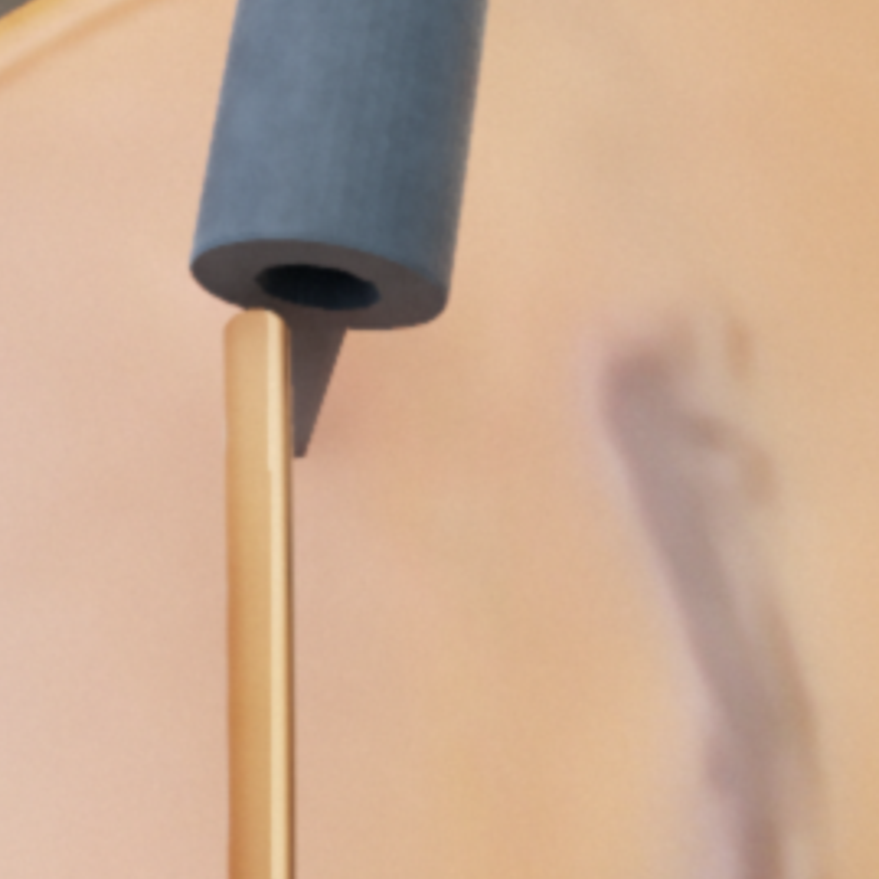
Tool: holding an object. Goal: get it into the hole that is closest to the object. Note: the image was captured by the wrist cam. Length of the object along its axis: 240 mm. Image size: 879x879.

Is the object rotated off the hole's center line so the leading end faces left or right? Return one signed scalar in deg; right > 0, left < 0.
-8
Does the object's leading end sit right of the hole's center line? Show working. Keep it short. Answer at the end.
Leading end at (255, 321), hole at (317, 287)
Gap along the axis ≈ 1.8 mm
Pushed straight in, it lands at (258, 303)
Its miss has a component of 55.9 px left
Scale that way ≈ 12.02 px/mm
Offset = 55.9 / 12.02 = 4.7 mm
=> no
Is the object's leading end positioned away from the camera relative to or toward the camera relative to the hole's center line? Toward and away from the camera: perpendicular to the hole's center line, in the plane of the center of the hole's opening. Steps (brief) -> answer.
Leading end at (255, 321), hole at (317, 287)
Gap along the axis ≈ 1.8 mm
Pushed straight in, it lands at (258, 303)
Its miss has a component of 23.7 px away from the camera
Scale that way ≈ 3.79 px/mm
Offset = 23.7 / 3.79 = 6.3 mm
=> away
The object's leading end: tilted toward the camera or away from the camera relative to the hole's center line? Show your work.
If it were straight, the object would be seen about 71° from end-on
It's seen about 60° from end-on
Its rear end leans 71 - 60 = 11° toward the camera, so its leading end points away from the camera
=> away
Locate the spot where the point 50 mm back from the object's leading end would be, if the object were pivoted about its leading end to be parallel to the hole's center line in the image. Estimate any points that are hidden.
(172, 869)
